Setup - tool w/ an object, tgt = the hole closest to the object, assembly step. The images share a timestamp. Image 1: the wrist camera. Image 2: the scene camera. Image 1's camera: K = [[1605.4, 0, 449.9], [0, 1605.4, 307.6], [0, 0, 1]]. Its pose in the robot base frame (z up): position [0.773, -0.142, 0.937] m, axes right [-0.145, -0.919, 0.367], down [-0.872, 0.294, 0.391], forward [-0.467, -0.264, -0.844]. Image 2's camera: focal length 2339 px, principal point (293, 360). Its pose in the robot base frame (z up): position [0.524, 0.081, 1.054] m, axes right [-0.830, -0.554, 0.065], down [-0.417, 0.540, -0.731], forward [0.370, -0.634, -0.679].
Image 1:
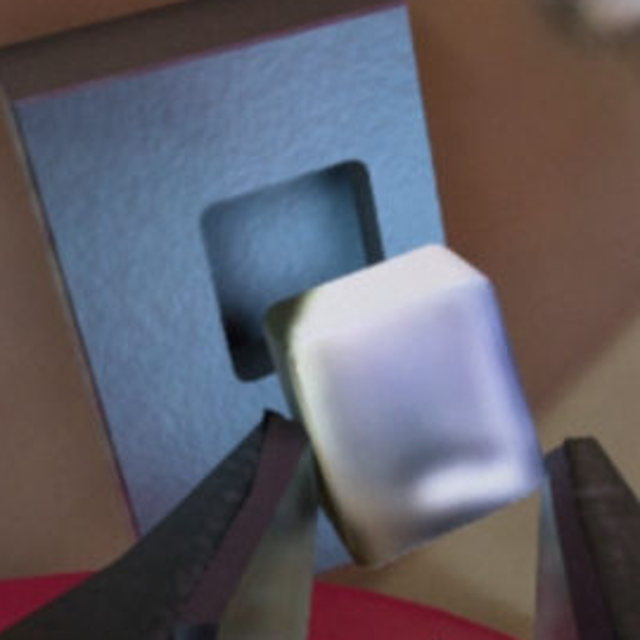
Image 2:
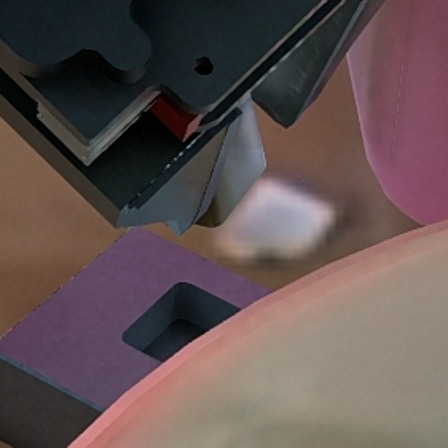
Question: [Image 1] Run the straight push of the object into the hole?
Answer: Not yet. Tilt the object's rear end 6 deg right and 12 deg down in the image, pivoting on its leading end. Roll it 3 deg clockwise, as seen from its rear end. Shift the object 1 mm right and 3 mm down in the image. Then guide it straight in.
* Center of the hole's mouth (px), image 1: (300, 272)
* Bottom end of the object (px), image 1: (385, 381)
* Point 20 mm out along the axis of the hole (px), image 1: (356, 344)
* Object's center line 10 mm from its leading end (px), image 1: (410, 408)
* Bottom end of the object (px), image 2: (191, 184)
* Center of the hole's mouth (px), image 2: (201, 335)
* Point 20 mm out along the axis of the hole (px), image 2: (205, 249)
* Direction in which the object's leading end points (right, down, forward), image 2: [0.16, 0.77, 0.62]
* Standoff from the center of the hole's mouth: 33 mm
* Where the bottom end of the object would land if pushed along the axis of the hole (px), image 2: (184, 331)
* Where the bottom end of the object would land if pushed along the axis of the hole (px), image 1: (287, 254)
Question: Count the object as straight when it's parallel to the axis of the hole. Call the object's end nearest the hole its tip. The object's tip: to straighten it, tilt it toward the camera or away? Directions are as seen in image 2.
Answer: Away, by 4°.
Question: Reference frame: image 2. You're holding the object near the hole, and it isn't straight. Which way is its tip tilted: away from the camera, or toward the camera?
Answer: toward
